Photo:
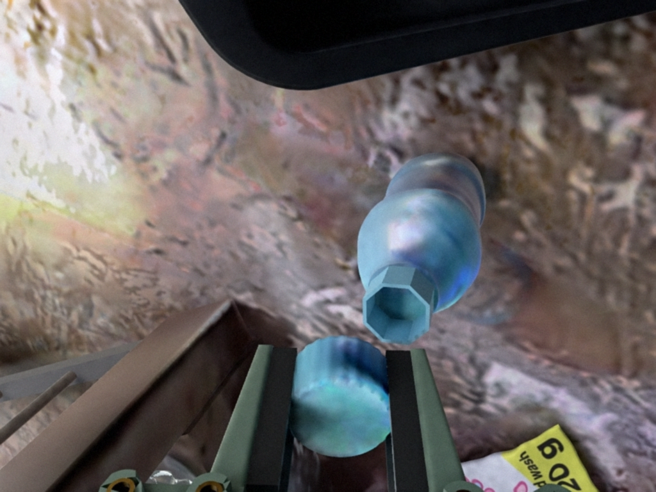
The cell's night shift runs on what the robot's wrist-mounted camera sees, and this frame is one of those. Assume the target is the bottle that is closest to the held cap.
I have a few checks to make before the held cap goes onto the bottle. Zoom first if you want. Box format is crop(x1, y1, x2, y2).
crop(220, 200, 440, 420)
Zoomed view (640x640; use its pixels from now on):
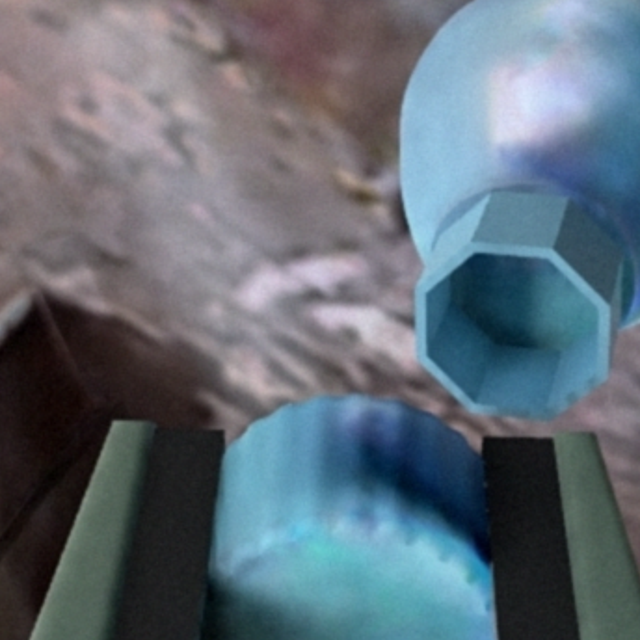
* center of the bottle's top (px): (511, 333)
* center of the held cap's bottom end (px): (352, 508)
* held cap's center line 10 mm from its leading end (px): (351, 574)
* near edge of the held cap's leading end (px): (395, 396)
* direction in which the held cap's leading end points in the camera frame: [0.04, -0.48, 0.88]
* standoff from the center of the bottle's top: 37.4 mm
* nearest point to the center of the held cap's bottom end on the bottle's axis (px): (454, 501)
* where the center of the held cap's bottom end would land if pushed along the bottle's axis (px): (424, 342)

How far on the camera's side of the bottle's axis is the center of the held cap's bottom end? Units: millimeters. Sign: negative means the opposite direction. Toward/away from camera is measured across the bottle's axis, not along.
-6.0

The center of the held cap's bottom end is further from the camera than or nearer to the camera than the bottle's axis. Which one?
further

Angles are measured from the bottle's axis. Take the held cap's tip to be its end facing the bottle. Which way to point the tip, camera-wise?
Away from the camera.

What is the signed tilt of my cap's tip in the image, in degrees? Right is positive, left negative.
-14°

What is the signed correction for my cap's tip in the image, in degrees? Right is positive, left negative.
14°

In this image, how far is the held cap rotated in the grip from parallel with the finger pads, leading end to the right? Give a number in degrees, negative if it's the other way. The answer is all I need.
0
